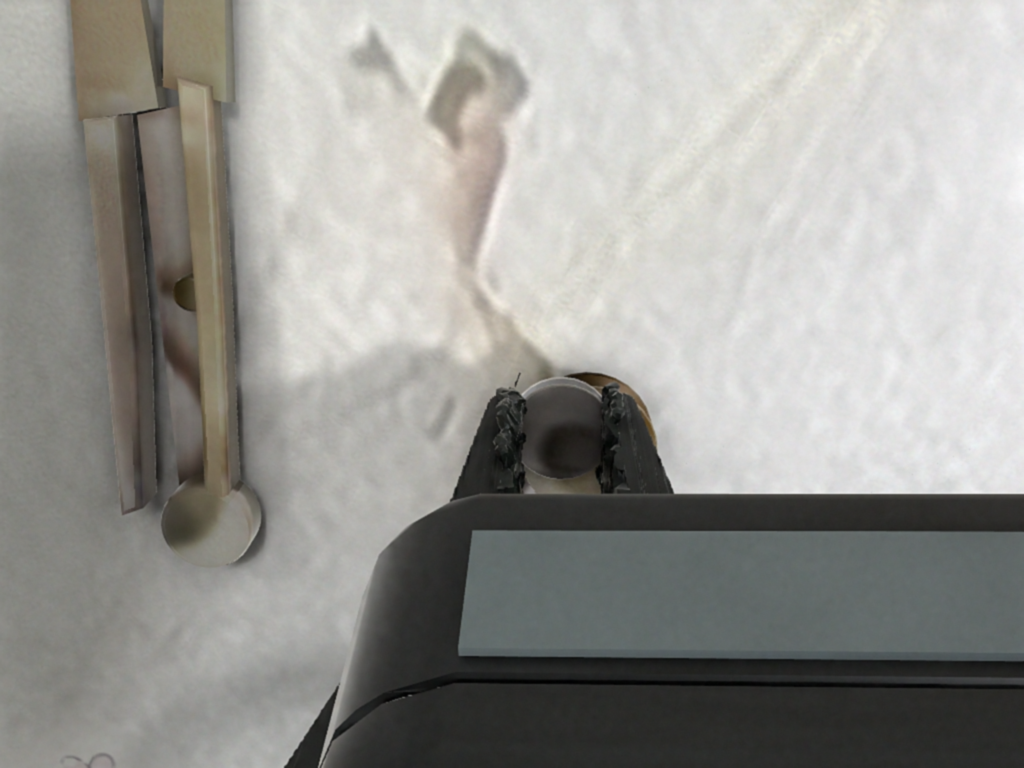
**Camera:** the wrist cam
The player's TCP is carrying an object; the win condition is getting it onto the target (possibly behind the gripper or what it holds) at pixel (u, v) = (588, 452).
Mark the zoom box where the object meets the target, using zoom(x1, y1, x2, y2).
zoom(450, 290, 750, 590)
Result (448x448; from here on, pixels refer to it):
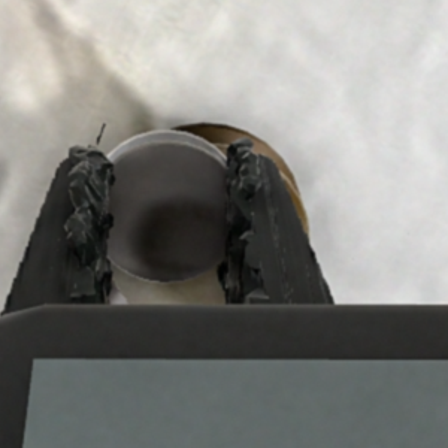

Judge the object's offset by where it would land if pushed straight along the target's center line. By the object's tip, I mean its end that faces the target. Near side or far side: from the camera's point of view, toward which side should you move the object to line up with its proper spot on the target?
Far side

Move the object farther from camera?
Yes

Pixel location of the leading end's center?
[165, 199]

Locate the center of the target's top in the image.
[206, 242]

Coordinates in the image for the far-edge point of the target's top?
[216, 336]

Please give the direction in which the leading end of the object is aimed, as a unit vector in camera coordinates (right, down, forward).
[0.04, -0.35, 0.94]

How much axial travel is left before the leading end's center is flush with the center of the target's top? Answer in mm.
1.3 mm

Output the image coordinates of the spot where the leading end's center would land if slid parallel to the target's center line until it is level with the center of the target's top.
[165, 195]
